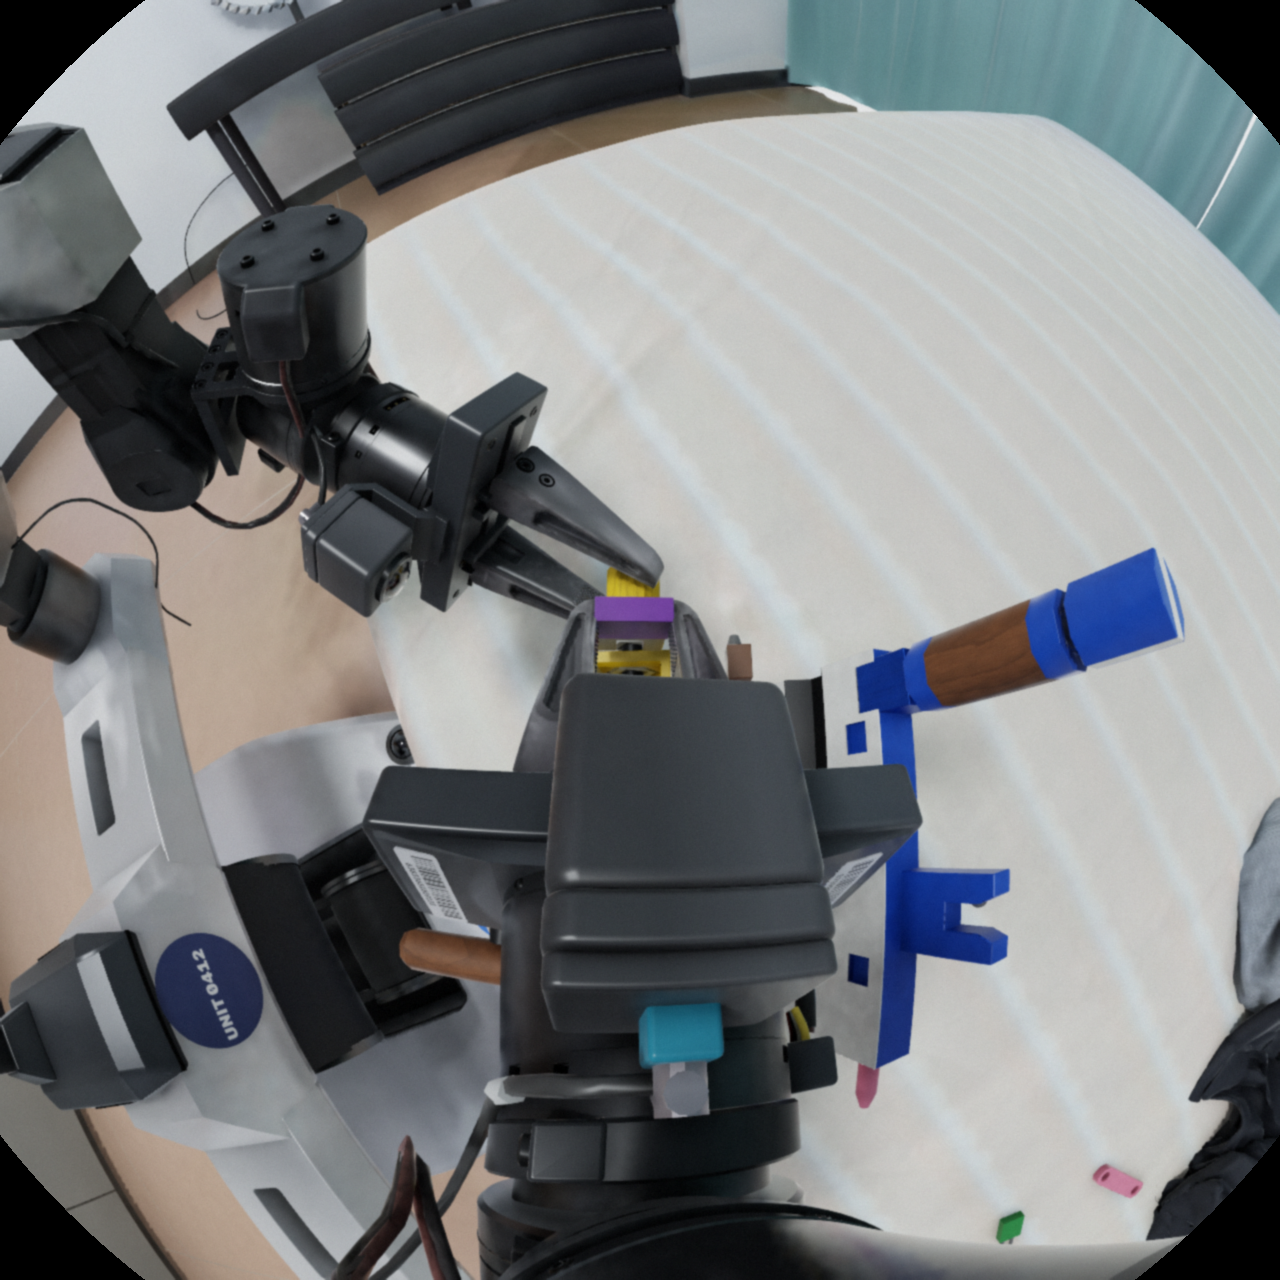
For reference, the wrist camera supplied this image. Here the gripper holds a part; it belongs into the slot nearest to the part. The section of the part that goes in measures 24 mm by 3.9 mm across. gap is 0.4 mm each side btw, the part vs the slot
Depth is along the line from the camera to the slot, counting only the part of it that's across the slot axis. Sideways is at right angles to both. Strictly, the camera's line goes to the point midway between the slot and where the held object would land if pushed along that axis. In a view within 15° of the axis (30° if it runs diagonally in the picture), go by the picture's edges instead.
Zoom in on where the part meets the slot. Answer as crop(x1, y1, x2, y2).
crop(550, 590, 680, 720)
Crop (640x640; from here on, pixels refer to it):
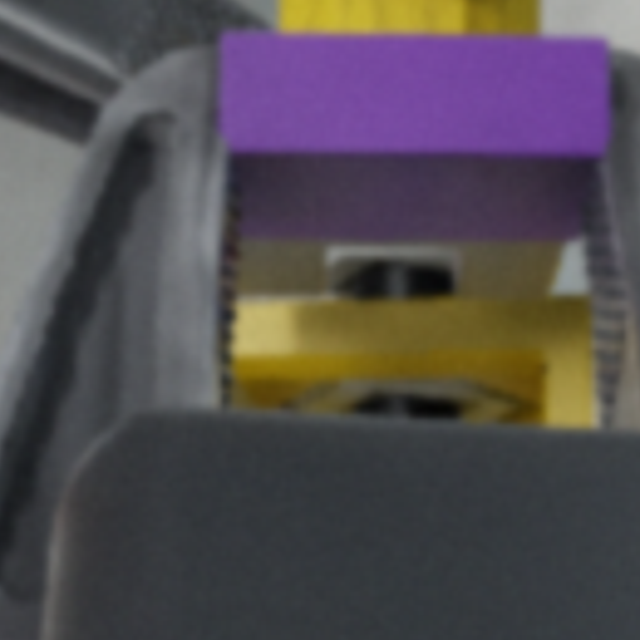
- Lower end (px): (387, 286)
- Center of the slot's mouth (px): (385, 394)
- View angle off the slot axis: 16 degrees
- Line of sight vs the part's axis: 16 degrees
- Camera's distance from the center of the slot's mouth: 21.4 cm
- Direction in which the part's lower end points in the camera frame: [-0.06, 0.29, 0.95]
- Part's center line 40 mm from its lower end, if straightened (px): (306, 108)
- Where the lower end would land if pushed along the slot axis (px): (399, 312)
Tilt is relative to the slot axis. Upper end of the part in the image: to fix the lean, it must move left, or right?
left
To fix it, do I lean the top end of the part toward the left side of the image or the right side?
Left side
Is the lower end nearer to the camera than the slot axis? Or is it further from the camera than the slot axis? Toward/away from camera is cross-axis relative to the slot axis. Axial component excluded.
Further
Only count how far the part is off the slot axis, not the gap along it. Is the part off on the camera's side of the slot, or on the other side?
the other side
